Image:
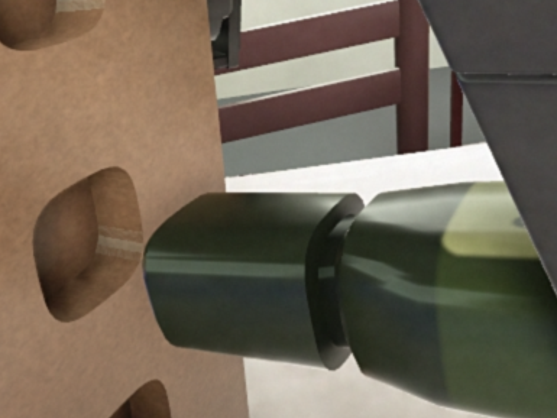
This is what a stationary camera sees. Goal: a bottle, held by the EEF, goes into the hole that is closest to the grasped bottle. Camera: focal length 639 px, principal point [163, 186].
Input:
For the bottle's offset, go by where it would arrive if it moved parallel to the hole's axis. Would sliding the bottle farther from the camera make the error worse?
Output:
Yes

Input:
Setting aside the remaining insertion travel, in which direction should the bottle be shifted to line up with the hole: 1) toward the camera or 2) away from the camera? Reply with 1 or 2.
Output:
1

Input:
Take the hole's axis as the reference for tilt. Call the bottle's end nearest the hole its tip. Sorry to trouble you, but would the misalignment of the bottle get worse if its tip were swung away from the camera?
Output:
Yes

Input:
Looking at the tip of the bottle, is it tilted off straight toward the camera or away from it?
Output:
Away

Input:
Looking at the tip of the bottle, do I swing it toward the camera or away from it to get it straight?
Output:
Toward

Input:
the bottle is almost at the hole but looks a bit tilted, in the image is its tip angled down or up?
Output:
its tip is angled down.

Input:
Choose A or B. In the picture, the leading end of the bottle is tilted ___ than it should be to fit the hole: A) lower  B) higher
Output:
A

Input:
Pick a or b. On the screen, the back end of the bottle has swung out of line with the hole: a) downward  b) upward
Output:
b

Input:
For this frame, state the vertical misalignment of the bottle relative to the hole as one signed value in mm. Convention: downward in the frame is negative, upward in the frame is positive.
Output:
-0.8 mm

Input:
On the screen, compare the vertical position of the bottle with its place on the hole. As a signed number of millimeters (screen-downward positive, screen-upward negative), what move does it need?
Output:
-0.8 mm
